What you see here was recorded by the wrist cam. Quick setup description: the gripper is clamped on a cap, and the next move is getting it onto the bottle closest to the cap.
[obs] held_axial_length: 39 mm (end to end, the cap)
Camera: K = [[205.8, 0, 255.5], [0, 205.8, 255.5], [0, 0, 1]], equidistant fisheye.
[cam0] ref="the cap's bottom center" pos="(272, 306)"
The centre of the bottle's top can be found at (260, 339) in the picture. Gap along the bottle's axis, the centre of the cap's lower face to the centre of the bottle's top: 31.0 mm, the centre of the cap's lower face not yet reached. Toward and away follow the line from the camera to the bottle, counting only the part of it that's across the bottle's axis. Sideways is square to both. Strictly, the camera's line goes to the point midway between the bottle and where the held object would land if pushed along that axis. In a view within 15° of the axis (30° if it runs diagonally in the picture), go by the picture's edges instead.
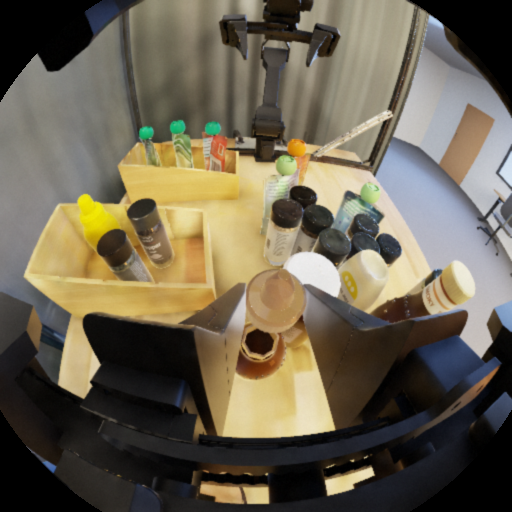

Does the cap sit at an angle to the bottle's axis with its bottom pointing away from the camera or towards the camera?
Away
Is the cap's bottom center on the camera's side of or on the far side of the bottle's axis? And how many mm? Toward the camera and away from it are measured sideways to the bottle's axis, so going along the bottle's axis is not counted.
11.8 mm to the far side
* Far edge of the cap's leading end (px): (282, 282)
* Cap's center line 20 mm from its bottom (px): (277, 292)
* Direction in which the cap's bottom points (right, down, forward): [-0.03, 0.53, 0.85]
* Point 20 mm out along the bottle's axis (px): (264, 331)
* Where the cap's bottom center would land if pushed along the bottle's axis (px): (266, 323)
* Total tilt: 4.7°
